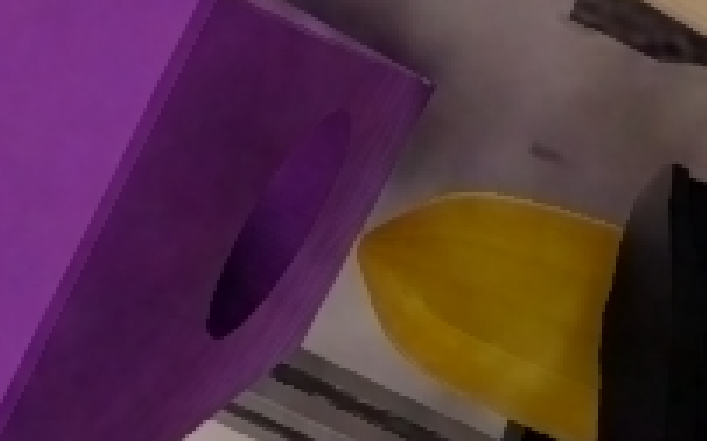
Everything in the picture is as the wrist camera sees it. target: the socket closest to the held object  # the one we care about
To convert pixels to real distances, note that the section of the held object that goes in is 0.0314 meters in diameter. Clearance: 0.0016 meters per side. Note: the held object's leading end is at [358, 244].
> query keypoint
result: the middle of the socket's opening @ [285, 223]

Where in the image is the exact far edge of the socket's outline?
[308, 234]

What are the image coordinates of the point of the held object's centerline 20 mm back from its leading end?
[498, 296]

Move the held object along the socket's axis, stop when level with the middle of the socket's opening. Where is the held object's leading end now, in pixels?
[287, 207]

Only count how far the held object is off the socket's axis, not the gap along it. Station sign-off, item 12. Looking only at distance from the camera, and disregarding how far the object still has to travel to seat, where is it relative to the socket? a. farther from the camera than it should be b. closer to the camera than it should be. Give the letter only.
b

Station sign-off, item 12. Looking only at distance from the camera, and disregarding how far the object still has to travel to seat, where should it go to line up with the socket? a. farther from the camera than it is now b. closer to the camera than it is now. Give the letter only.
a

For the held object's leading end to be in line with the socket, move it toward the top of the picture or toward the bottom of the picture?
down

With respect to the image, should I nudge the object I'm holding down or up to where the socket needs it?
down

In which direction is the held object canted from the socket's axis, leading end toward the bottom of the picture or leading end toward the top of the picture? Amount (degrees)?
7 deg down

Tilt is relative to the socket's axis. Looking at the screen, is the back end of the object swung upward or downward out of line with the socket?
upward

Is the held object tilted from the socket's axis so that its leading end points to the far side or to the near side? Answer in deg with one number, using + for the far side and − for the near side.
-10

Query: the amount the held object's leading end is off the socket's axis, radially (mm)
3.9
